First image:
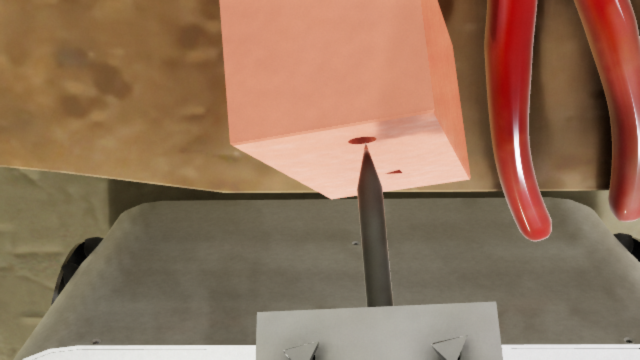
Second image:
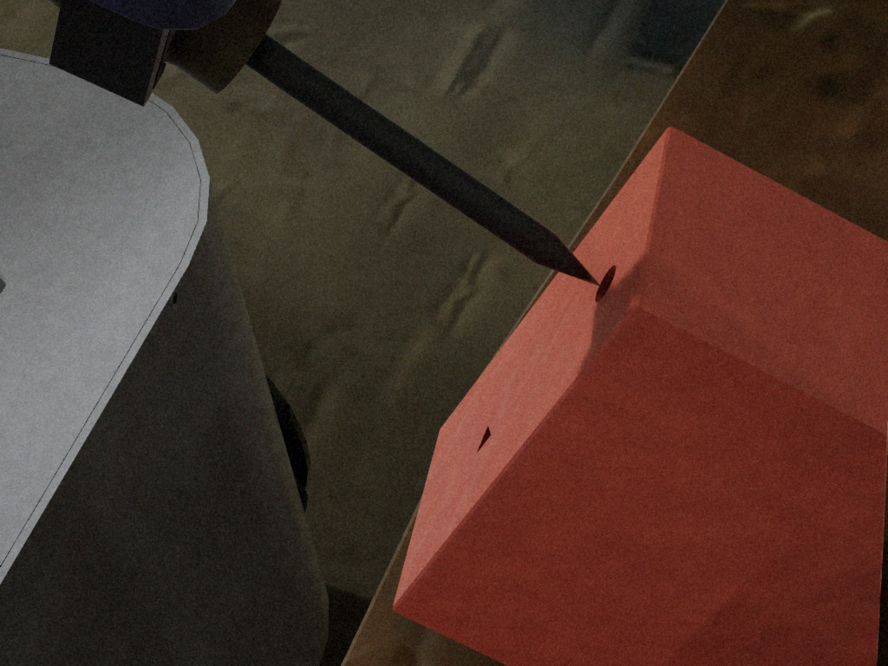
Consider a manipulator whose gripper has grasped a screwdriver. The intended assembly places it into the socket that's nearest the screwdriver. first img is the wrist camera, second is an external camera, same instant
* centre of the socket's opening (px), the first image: (362, 140)
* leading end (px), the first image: (365, 141)
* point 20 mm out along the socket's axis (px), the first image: (371, 222)
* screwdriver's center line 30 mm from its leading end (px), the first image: (376, 262)
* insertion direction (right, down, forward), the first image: [-0.09, -0.98, 0.20]
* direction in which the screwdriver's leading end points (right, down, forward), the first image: [-0.07, -0.93, 0.35]
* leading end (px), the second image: (601, 287)
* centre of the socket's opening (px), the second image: (605, 283)
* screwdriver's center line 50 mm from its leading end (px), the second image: (358, 121)
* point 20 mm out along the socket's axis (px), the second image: (500, 229)
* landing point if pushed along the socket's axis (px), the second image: (603, 287)
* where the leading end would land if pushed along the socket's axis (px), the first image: (365, 140)
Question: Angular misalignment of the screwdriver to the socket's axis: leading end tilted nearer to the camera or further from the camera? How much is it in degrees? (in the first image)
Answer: further, 9°
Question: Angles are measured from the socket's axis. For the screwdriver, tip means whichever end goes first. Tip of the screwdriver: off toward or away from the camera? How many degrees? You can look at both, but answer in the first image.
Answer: Away, 9°
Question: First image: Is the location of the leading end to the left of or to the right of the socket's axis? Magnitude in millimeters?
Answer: right, 0.7 mm
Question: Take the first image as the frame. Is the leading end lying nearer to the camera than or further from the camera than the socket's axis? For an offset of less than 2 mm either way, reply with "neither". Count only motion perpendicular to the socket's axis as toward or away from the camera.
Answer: neither
